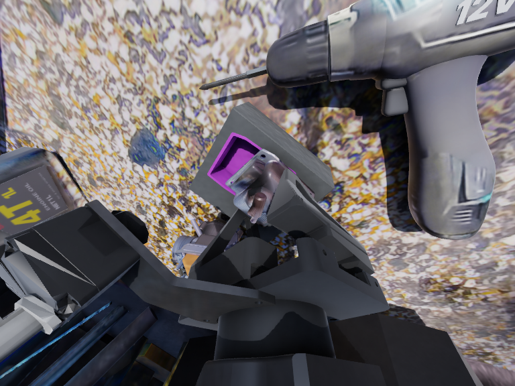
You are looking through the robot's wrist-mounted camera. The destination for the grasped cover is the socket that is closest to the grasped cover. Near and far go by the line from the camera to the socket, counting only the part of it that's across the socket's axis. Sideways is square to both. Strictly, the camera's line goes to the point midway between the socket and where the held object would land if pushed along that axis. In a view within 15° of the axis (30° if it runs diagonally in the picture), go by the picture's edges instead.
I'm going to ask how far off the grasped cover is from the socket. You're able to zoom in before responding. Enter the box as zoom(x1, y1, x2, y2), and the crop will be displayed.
zoom(170, 40, 420, 290)
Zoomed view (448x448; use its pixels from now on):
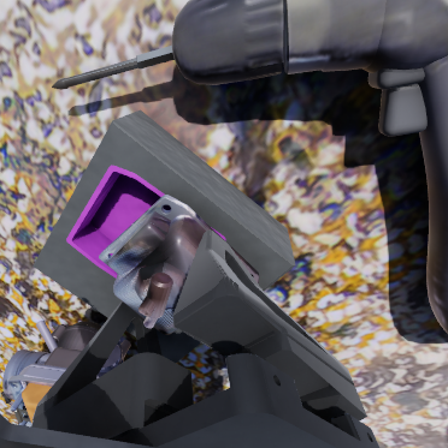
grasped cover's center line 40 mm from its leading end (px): [168, 312]
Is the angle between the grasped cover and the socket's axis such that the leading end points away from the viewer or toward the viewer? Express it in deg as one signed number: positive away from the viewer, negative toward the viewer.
-2
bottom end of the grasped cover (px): [178, 264]
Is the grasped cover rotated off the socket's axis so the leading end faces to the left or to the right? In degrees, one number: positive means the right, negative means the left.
-5
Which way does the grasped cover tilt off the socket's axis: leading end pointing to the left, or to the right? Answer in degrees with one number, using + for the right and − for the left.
-5
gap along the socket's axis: 9 mm
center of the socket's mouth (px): [142, 242]
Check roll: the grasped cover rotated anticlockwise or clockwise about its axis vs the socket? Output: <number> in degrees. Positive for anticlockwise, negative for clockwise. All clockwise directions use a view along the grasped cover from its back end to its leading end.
-10
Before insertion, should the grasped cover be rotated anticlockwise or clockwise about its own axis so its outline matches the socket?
anticlockwise
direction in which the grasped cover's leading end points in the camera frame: [0.17, -0.57, 0.81]
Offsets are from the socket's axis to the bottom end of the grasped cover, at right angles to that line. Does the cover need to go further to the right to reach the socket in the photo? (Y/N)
N
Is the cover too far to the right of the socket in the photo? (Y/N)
Y
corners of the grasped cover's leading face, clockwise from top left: [99, 253], [175, 184], [262, 275], [181, 324]
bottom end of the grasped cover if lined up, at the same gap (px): [137, 249]
